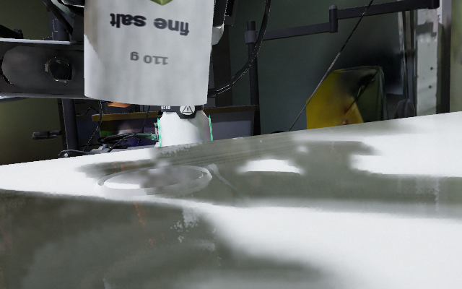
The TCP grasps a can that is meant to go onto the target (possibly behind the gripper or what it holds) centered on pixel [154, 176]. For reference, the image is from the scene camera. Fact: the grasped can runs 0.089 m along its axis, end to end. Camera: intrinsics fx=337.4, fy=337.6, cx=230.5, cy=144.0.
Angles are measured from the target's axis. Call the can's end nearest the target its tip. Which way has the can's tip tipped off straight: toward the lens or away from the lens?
Away from the lens, by 8°.
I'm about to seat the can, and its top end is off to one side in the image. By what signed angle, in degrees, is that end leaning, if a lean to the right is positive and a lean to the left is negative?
7°
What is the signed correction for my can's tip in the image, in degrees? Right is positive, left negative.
7°
